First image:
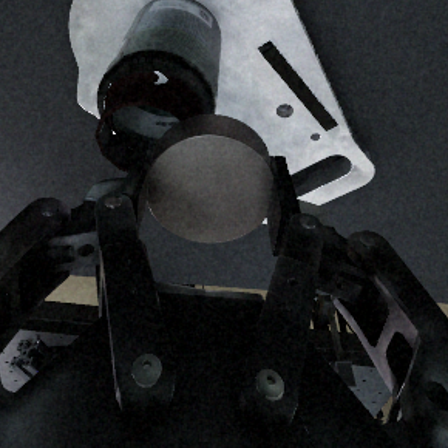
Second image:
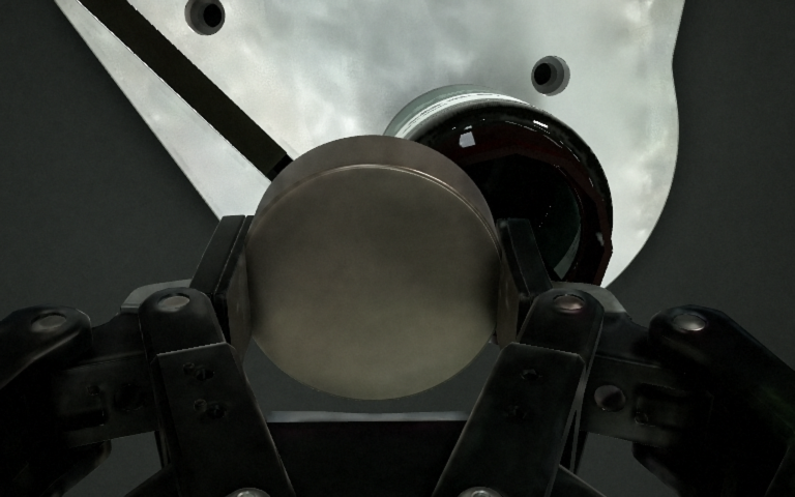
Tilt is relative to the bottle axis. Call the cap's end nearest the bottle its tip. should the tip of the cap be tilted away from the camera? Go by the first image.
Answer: no
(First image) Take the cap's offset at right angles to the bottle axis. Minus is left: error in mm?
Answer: 31.9 mm
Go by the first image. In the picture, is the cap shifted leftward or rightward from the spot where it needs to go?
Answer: It's shifted rightward.
